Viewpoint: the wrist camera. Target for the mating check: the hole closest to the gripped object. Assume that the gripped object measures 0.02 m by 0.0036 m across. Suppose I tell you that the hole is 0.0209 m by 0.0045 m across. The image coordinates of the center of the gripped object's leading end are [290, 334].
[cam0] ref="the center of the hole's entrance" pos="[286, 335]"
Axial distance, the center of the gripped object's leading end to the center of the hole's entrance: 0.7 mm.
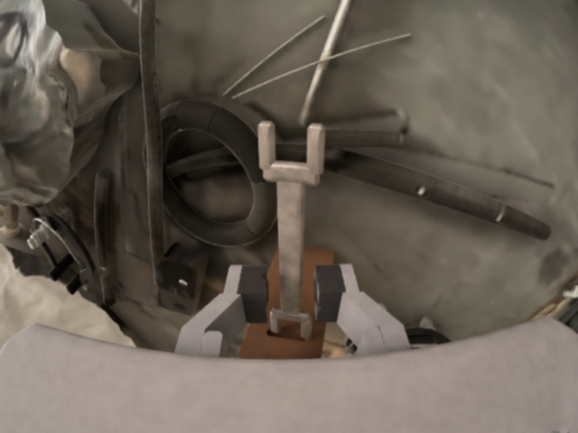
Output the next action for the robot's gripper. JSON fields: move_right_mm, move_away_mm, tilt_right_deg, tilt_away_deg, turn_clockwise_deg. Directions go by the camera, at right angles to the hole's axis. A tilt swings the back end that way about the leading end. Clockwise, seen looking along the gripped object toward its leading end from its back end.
{"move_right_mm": -2.0, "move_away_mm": 0.0, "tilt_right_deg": -1, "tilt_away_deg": 0, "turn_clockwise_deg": -2}

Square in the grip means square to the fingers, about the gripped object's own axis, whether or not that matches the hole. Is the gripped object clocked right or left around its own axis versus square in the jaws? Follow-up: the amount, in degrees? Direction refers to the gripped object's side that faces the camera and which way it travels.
left, 14 degrees
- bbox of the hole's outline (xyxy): [266, 328, 307, 341]
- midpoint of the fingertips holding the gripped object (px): [291, 274]
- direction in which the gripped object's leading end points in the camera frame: [0.00, 0.85, 0.53]
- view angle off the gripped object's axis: 34 degrees
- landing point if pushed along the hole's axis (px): [290, 334]
